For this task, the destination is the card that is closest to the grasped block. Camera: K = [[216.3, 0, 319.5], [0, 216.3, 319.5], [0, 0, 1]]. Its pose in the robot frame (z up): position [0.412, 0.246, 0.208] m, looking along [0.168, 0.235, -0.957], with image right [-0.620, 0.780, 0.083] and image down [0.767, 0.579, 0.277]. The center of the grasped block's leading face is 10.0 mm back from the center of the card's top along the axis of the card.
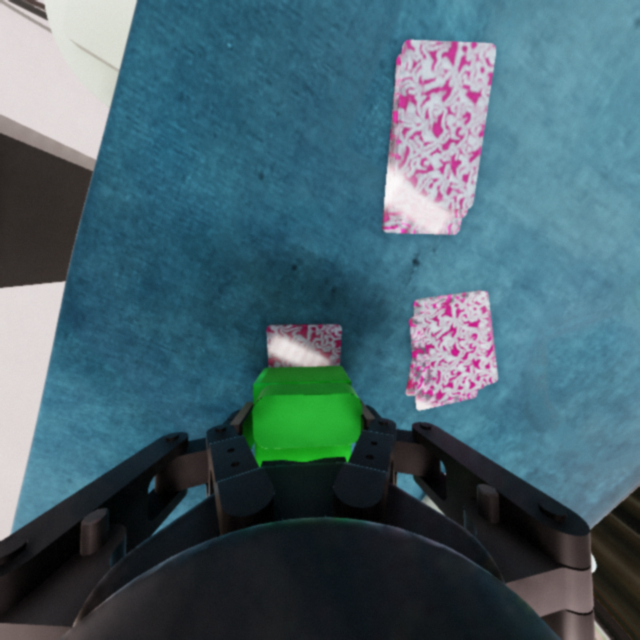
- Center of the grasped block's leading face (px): (303, 405)
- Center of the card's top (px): (304, 376)
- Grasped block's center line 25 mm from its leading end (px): (303, 422)
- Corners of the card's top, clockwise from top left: (265, 324), (342, 324), (337, 419), (271, 422)
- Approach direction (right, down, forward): [-0.08, -0.28, 0.96]
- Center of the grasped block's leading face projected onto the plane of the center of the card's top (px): (303, 397)
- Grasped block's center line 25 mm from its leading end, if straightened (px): (304, 429)
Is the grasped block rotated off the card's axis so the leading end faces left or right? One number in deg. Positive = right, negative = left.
1
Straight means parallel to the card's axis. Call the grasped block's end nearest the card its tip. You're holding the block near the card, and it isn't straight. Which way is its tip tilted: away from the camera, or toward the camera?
away
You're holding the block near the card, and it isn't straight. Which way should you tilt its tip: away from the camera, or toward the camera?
toward
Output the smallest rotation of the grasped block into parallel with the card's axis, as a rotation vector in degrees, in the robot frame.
[-9, 9, 0]
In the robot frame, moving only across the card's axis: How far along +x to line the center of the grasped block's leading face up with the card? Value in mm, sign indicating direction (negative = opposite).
-17
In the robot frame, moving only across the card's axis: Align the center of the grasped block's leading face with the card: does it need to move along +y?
No
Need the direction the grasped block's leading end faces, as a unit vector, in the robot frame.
[0.16, 0.15, -0.98]
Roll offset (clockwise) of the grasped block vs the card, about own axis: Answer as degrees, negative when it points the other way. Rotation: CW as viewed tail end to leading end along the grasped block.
-1
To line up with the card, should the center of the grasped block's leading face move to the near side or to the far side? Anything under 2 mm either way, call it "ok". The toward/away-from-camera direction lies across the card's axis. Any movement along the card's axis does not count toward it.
Near side
